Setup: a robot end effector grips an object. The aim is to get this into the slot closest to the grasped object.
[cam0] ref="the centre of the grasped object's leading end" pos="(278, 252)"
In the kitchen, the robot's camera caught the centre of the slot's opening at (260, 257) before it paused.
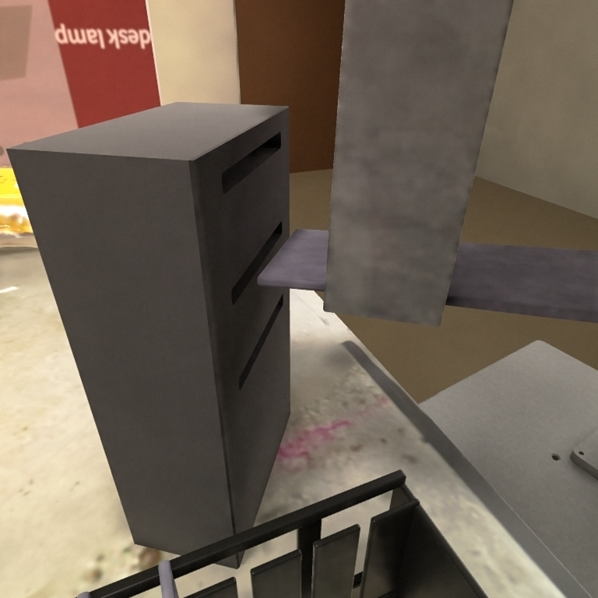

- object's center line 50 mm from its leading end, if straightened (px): (460, 271)
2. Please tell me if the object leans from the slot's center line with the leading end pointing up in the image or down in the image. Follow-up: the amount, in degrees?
down, 1°
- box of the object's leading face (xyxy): [257, 228, 294, 285]
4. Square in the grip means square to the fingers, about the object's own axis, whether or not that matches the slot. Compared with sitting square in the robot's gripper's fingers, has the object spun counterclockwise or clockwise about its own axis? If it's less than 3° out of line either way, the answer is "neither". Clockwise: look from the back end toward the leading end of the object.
neither
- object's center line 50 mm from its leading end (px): (460, 269)
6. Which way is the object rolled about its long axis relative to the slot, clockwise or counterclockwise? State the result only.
clockwise
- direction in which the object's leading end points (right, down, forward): [-0.98, -0.11, 0.16]
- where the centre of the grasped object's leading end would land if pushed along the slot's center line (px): (260, 250)
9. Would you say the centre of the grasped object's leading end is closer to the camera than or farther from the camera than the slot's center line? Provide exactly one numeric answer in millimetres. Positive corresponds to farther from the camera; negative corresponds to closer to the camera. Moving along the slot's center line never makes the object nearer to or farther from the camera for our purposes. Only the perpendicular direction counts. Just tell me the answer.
-1
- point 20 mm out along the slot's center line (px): (328, 264)
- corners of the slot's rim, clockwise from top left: (282, 219), (282, 233), (232, 307), (231, 290)
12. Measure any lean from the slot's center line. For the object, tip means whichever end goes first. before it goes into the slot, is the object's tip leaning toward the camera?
yes
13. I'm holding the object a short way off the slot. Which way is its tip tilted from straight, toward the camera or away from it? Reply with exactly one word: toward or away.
toward
